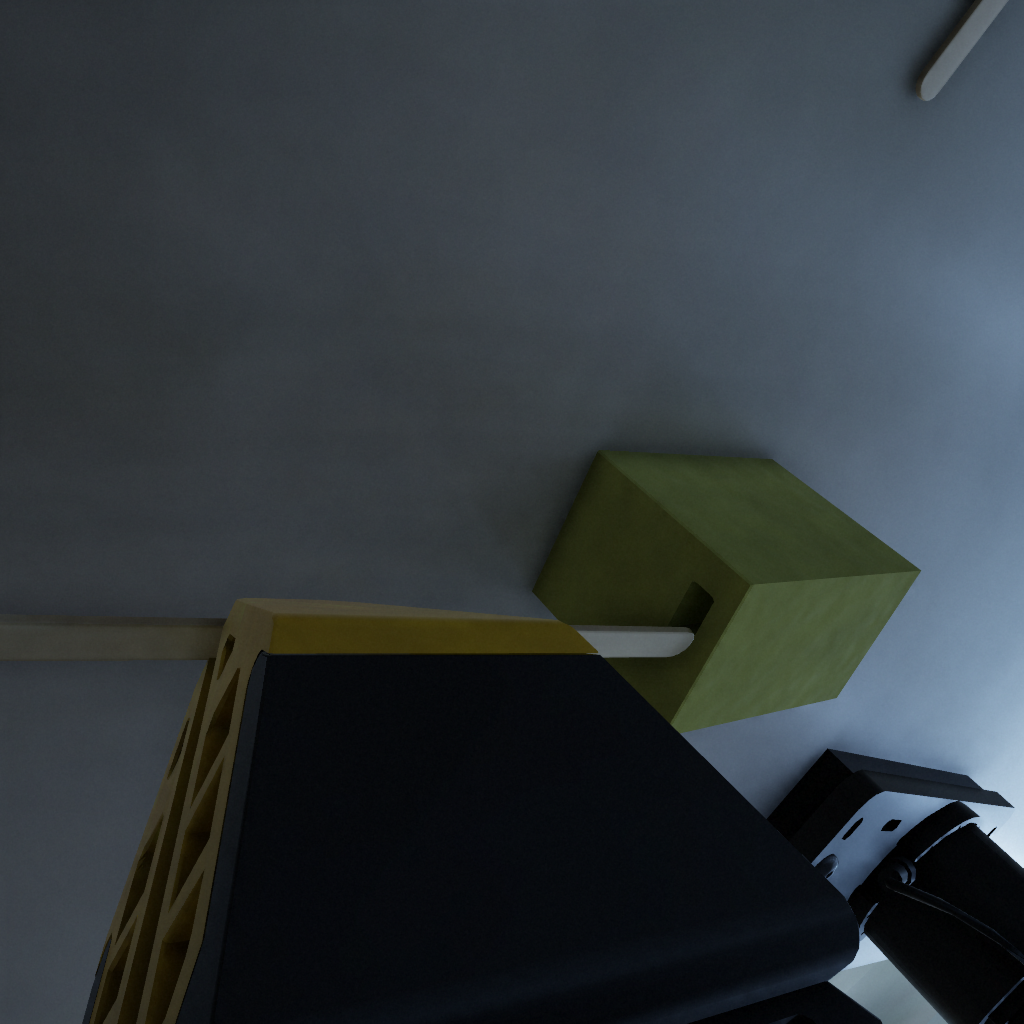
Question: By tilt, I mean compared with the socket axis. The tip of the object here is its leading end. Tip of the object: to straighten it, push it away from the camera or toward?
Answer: Away

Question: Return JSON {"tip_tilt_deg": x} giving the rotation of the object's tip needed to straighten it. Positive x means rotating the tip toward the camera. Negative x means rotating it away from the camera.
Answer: {"tip_tilt_deg": -3}

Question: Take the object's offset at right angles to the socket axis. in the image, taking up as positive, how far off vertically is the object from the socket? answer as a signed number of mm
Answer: -4.5 mm

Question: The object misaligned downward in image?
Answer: Yes

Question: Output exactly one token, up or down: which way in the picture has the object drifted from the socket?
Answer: down

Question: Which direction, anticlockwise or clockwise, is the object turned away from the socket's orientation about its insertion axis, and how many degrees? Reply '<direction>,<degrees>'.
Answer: clockwise,10

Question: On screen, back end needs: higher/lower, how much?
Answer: Lower, 5°

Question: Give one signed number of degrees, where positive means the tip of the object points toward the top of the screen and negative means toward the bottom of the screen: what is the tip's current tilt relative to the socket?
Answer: -5
